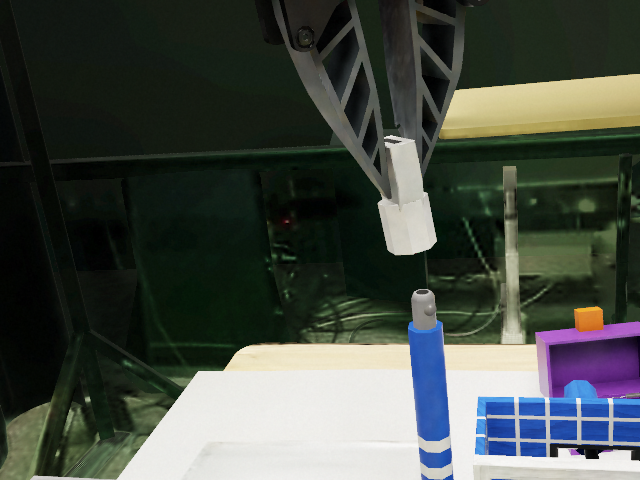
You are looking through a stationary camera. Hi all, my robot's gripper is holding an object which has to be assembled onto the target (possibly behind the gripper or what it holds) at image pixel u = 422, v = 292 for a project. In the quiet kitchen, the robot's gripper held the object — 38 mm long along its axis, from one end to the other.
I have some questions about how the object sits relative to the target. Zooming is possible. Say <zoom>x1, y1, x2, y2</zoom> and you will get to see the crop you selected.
<zoom>310, 160, 510, 360</zoom>
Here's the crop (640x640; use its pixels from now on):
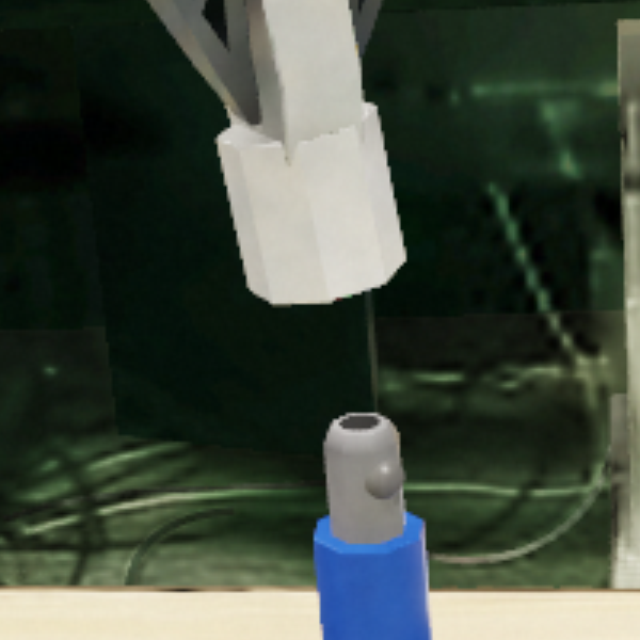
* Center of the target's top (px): (359, 422)
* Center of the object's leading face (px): (327, 277)
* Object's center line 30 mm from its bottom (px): (273, 12)
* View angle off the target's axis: 66.7°
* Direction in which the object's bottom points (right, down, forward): [0.23, 0.93, 0.28]
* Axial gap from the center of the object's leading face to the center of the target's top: 17.3 mm
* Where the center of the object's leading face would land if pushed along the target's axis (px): (339, 423)
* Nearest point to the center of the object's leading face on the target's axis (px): (347, 276)
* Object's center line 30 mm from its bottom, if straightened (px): (305, 9)
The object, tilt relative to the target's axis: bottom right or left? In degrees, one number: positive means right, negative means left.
6.4
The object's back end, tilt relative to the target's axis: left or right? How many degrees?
Left, 6.4°
